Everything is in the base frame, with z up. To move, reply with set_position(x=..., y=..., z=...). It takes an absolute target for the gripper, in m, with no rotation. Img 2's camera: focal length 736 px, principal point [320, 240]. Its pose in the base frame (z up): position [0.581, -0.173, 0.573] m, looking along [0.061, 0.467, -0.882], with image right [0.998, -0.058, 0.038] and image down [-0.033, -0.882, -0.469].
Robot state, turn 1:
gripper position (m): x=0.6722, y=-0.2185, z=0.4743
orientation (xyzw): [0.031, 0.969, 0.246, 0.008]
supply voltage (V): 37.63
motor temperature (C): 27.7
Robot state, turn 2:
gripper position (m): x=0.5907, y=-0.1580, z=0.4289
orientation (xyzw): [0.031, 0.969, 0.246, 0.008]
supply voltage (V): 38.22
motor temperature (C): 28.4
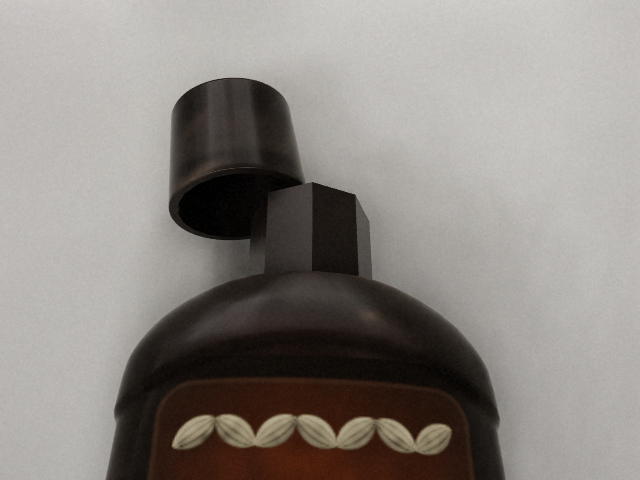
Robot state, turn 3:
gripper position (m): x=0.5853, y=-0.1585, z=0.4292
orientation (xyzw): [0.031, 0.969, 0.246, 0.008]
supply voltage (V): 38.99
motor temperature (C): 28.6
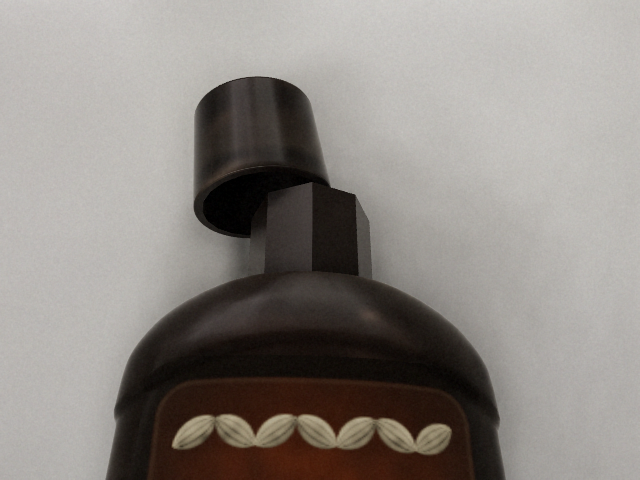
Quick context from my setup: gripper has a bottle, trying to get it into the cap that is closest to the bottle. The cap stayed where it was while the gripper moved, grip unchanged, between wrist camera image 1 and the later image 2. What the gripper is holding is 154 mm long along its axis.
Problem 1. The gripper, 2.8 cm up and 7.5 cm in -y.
set_position(x=0.5853, y=-0.2335, z=0.4572)
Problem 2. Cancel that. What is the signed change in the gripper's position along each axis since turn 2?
x=-0.0054, y=-0.0005, z=0.0003
